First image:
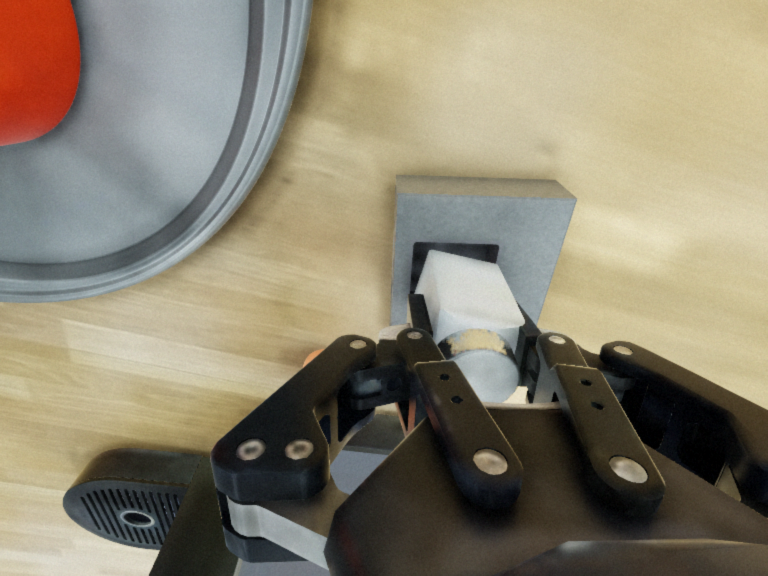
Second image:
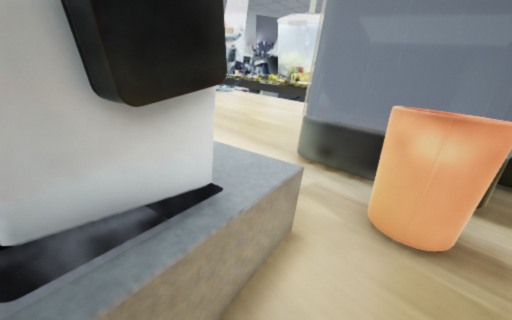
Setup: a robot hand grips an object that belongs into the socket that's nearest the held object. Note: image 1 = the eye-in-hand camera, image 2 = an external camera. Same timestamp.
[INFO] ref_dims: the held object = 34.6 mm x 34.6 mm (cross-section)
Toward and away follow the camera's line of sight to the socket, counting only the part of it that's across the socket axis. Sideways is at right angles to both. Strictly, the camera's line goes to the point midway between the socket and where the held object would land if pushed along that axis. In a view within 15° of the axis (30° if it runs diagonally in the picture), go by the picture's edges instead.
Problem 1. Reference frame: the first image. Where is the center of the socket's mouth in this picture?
(451, 279)
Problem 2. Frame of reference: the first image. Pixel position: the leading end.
(452, 286)
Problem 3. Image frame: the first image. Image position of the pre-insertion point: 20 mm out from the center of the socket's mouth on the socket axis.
(457, 303)
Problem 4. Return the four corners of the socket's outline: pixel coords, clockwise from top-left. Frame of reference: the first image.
(413, 241), (500, 244), (484, 313), (408, 310)
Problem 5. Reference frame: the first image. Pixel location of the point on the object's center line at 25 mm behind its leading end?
(460, 316)
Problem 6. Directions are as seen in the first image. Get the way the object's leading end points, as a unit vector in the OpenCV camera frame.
[0.02, -0.54, 0.84]
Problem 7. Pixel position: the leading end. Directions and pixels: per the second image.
(106, 177)
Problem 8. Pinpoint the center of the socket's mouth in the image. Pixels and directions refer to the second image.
(98, 189)
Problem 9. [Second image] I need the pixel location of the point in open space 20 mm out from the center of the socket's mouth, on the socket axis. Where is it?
(87, 97)
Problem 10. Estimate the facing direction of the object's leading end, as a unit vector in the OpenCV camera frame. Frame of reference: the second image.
[-0.11, 0.93, 0.34]
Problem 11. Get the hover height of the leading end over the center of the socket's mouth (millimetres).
2.2
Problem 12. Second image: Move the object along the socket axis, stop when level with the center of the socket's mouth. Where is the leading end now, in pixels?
(107, 185)
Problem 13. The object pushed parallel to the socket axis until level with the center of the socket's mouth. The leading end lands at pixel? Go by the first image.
(451, 283)
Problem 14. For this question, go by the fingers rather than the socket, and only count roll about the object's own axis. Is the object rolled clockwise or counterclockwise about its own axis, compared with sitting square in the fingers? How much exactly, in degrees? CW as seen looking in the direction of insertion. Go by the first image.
12° clockwise
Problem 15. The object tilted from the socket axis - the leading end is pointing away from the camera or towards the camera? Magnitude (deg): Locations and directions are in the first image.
1° away
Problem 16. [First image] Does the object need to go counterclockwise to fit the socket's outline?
Yes
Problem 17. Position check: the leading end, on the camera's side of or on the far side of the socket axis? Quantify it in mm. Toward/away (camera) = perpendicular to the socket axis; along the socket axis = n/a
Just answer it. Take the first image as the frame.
2.3 mm to the far side
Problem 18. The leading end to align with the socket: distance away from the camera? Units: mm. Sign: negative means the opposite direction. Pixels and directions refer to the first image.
-2.3
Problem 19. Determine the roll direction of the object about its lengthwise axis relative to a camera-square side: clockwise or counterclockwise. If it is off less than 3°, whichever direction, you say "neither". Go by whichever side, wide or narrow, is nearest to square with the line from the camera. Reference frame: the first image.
clockwise
